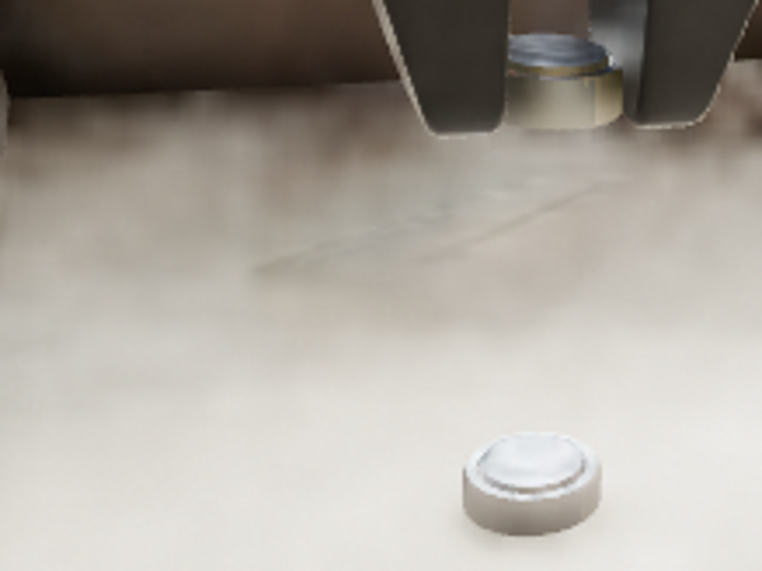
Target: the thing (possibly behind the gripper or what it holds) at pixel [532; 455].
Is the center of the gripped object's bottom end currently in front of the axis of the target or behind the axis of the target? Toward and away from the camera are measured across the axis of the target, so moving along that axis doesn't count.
in front
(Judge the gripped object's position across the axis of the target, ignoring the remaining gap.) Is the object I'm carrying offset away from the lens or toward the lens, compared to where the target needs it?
It's offset toward the lens.
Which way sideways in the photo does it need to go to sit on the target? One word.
left
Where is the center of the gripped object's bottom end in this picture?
(549, 106)
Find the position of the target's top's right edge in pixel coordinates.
(600, 453)
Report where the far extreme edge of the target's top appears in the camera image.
(532, 421)
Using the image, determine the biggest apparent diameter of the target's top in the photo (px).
137
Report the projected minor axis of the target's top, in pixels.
70
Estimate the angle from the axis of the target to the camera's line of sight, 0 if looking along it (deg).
58
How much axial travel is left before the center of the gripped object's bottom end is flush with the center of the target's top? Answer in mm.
24.8 mm
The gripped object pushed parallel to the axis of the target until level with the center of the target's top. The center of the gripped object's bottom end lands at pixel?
(547, 468)
